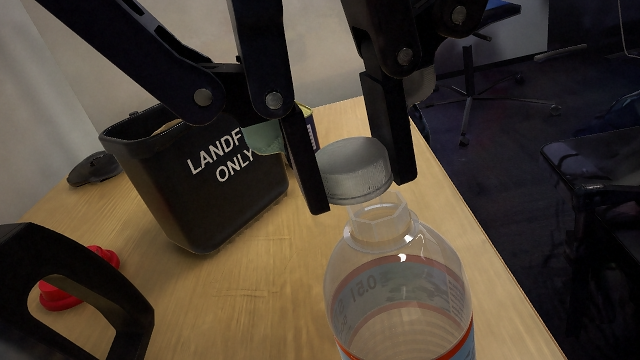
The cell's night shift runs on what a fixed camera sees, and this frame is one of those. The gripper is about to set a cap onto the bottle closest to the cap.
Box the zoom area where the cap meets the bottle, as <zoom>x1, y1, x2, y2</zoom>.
<zoom>290, 110, 430, 250</zoom>
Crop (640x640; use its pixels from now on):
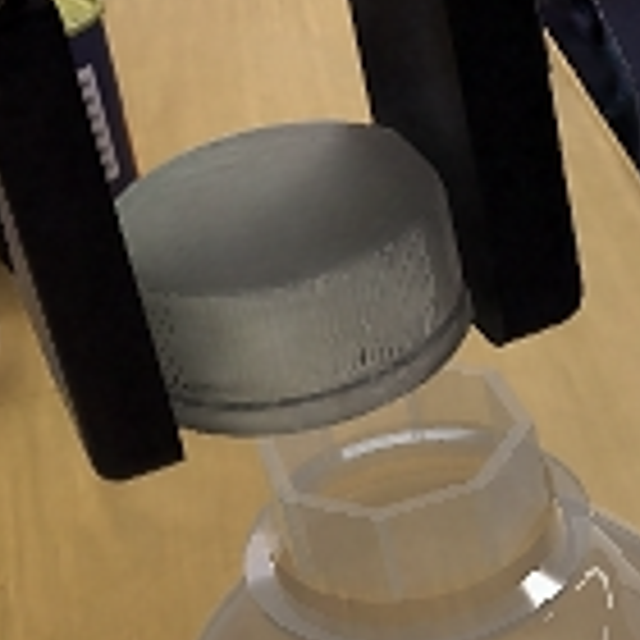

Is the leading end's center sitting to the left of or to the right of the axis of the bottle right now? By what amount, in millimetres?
6 mm left

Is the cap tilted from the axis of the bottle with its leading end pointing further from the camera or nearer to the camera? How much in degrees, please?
1 degree further

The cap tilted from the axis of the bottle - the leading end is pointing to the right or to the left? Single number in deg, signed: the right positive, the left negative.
0

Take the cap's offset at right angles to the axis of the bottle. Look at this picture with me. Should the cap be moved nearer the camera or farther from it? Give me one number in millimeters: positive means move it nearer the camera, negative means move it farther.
-1 mm

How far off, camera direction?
1 mm too close to the camera.

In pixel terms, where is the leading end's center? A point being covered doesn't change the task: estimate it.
[294, 330]

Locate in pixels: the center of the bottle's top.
[391, 432]

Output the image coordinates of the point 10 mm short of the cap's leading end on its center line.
[270, 225]

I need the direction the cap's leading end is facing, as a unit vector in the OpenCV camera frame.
[0.24, 0.83, 0.50]

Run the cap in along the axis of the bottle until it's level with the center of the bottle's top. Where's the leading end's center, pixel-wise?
[324, 454]
